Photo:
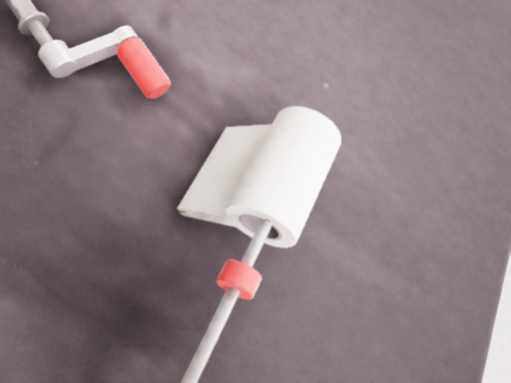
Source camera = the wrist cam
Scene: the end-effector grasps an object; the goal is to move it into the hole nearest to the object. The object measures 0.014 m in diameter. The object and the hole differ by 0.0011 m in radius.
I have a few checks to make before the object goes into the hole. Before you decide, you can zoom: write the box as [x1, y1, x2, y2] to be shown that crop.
[180, 190, 350, 360]
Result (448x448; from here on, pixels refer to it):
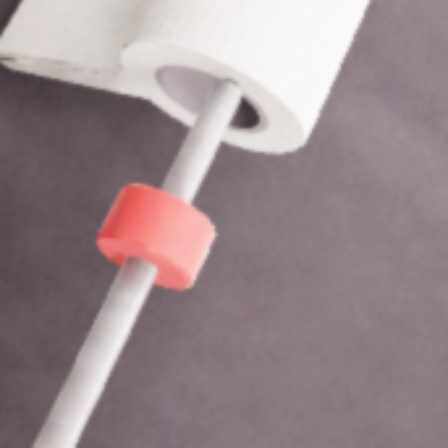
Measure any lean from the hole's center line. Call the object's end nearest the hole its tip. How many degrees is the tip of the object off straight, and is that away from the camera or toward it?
3°, away from the camera
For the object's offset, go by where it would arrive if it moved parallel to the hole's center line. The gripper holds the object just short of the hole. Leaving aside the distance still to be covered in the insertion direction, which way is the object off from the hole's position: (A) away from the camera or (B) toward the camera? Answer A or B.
B
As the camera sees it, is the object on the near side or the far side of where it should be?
the near side
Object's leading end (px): (230, 83)
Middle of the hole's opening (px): (211, 99)
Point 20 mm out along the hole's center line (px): (153, 216)
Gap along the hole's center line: 0 mm
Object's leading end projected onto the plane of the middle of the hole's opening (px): (231, 81)
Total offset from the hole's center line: 11 mm
